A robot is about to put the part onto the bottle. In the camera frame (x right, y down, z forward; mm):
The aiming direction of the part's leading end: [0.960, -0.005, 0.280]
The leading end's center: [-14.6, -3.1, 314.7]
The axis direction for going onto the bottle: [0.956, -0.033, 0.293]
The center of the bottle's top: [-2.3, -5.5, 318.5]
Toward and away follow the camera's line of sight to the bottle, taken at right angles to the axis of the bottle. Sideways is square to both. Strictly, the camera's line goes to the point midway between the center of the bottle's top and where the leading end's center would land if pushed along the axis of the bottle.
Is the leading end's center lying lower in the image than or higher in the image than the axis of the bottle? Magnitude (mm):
lower, 2.0 mm
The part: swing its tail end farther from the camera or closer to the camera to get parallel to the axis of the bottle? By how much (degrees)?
closer, 1°
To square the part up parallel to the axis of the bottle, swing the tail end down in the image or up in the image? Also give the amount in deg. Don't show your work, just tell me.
down, 2°
